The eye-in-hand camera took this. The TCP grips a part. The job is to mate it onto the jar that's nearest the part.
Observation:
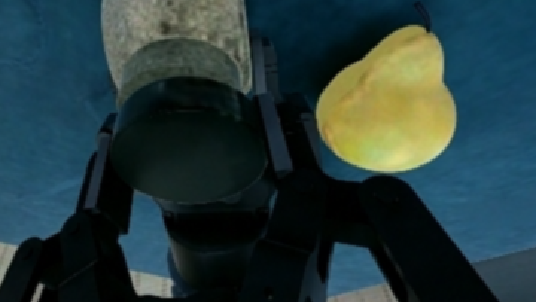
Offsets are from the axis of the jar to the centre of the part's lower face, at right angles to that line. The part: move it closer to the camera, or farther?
Closer
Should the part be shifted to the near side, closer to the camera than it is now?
Yes
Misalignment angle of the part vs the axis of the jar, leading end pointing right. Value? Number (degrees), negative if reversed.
-1
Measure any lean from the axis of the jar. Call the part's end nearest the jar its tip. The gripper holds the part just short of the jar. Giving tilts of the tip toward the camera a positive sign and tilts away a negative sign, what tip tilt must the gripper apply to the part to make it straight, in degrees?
+5°
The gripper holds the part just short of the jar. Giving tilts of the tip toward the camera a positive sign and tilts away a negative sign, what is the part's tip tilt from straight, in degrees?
-5°
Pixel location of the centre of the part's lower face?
[187, 129]
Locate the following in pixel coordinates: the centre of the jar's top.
[178, 111]
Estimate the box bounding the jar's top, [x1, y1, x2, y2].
[116, 64, 242, 146]
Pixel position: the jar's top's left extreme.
[116, 109]
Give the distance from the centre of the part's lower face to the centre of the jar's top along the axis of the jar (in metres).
0.007 m
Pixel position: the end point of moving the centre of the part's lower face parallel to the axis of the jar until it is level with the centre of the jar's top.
[187, 116]
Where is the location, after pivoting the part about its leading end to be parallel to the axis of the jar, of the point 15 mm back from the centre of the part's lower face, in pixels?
[186, 160]
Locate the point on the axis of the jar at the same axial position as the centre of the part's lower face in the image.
[178, 125]
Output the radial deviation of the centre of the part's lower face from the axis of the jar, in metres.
0.005 m
